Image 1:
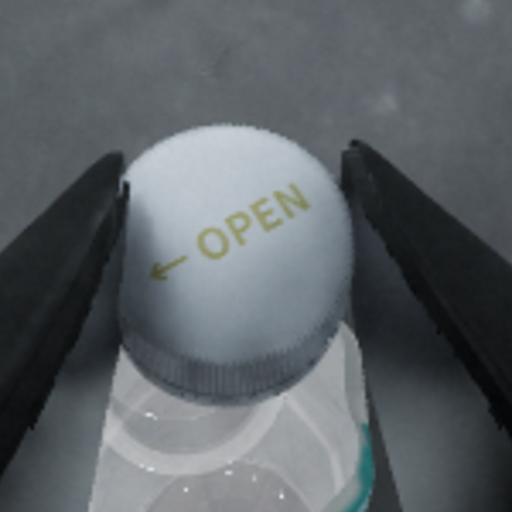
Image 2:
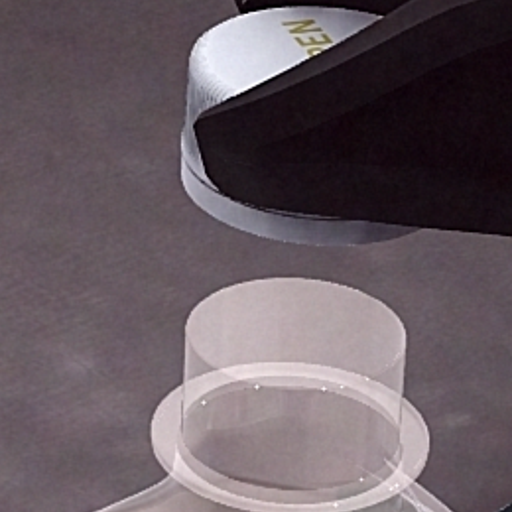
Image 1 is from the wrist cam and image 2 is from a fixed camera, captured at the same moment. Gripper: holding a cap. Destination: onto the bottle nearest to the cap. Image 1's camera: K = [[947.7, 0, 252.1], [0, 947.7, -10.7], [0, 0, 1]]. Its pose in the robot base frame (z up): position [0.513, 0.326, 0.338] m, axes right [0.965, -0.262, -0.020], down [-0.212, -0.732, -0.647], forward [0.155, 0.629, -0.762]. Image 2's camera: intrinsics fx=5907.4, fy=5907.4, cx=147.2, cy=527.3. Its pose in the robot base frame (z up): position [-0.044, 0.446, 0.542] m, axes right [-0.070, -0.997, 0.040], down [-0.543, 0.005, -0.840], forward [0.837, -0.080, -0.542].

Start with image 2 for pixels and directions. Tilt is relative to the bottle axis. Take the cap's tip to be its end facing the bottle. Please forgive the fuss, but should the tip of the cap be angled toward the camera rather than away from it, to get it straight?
No
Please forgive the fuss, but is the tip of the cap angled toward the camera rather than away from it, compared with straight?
Yes
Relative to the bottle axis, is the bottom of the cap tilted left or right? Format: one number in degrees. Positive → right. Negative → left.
-1
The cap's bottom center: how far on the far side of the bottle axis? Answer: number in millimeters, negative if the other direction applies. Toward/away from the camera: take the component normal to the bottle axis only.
6.9
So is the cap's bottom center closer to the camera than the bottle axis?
no
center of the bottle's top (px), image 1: (179, 327)
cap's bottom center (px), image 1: (225, 284)
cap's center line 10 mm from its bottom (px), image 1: (226, 251)
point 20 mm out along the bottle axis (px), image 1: (167, 266)
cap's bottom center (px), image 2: (316, 184)
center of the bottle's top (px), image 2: (296, 331)
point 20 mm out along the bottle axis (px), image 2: (305, 173)
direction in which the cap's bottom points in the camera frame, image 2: [-0.06, 0.87, 0.50]
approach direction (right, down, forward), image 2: [-0.04, 0.84, 0.54]
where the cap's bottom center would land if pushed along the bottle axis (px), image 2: (309, 300)
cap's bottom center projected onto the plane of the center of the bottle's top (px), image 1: (230, 328)
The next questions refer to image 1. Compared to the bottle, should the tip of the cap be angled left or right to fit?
Right.
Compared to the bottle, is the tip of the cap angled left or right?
Left.
